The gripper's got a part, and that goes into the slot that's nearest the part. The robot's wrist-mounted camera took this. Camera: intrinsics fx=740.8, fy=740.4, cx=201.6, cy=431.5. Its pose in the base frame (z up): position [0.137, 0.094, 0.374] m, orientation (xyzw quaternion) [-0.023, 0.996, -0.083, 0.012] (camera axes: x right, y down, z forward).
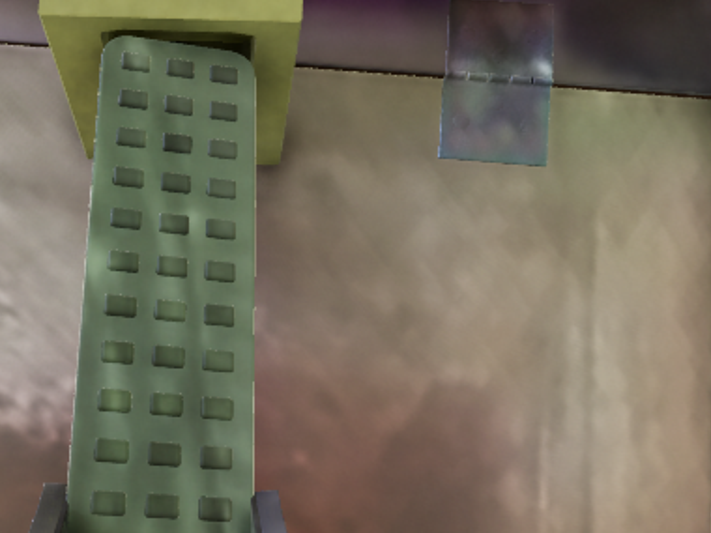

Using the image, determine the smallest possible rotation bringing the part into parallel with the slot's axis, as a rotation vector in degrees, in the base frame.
[-7, 0, -1]

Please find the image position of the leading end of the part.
[177, 64]

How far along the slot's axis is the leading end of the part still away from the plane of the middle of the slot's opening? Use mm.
3 mm

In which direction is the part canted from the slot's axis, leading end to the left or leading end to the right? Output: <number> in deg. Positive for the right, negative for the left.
-1

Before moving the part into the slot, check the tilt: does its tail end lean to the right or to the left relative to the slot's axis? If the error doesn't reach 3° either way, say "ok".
ok

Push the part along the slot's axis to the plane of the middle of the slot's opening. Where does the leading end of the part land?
[178, 54]

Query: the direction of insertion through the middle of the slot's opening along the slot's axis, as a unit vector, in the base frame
[0.00, -1.00, 0.00]

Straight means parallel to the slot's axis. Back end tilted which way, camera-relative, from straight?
Toward the camera.

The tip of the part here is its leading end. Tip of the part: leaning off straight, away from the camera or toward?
Away

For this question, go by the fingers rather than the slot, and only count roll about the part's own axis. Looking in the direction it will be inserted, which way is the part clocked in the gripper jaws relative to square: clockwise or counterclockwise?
Clockwise

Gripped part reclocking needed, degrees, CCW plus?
+7°

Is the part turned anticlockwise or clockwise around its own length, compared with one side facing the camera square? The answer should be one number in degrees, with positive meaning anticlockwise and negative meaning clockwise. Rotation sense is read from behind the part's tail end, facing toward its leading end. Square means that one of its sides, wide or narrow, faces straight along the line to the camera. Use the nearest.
-6

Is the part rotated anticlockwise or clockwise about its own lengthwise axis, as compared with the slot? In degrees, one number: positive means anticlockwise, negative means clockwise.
-10

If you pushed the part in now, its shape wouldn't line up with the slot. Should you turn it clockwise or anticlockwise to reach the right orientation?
Turn it anticlockwise.

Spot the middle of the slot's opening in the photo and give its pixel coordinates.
[179, 54]

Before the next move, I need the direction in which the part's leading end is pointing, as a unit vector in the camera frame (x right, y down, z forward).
[0.02, -0.96, 0.29]

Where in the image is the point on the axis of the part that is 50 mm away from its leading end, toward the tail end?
[171, 204]
